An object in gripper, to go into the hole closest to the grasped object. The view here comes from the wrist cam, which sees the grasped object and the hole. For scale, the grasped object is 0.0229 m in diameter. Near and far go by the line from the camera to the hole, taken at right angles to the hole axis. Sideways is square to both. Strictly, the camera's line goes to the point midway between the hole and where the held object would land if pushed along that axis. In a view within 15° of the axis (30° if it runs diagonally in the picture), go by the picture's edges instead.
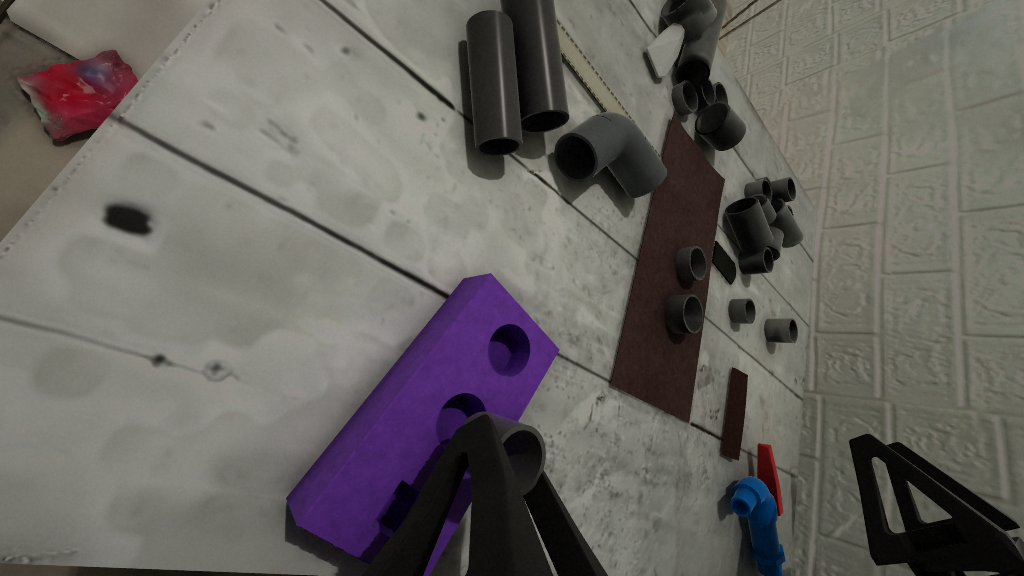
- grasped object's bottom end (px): (480, 442)
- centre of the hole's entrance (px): (462, 422)
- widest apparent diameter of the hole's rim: 62 px
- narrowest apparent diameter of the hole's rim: 49 px
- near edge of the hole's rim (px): (439, 412)
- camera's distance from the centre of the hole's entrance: 16.8 cm
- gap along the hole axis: 13.1 mm
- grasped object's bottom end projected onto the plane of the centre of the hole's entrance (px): (463, 434)
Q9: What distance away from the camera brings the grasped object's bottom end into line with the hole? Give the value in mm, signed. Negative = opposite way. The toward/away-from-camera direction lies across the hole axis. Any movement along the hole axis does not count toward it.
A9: -2.6
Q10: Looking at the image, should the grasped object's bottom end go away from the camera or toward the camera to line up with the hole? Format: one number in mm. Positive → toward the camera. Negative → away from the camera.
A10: 2.6
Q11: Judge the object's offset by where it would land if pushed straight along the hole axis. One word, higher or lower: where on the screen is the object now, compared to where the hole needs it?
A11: lower
